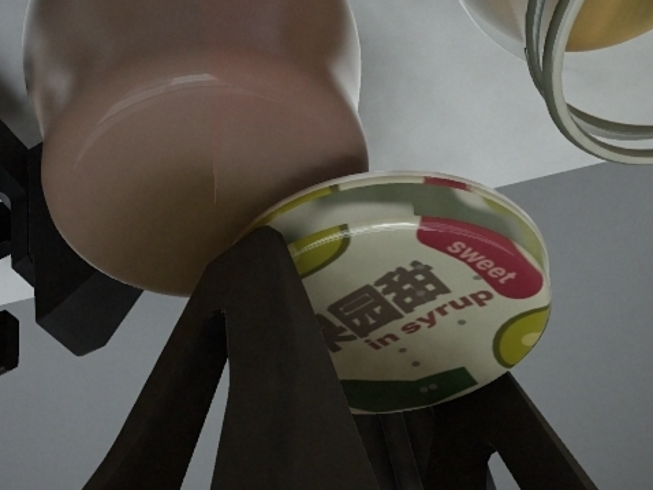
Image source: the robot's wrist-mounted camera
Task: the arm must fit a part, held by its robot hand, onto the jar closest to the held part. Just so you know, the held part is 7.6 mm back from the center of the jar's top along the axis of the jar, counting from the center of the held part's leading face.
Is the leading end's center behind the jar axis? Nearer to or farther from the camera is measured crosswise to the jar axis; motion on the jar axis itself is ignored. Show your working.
Leading end at (382, 289), jar at (215, 204)
Gap along the axis ≈ 7.6 mm
Pushed straight on, it lands at (373, 258)
Its miss has a component of 85.8 px away from the viewer
Scale that way ≈ 3.99 px/mm
Offset = 85.8 / 3.99 = 21.5 mm
So: Yes
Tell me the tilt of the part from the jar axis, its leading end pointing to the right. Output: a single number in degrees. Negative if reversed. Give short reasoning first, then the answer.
Leading end at (382, 289)
10 mm back along its center line: (388, 334)
If it were straight, that would be at (395, 333)
The difference has a component of 7.0 px to the left
At about 5.84 px/mm, that's 7.0 / 5.84 = 1.2 mm
Its rear end leans asin(1.2 / 10) = 7° that way, so its leading end points to the right
So: 7
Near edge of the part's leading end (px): (369, 168)
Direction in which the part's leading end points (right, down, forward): [-0.08, -0.76, 0.64]
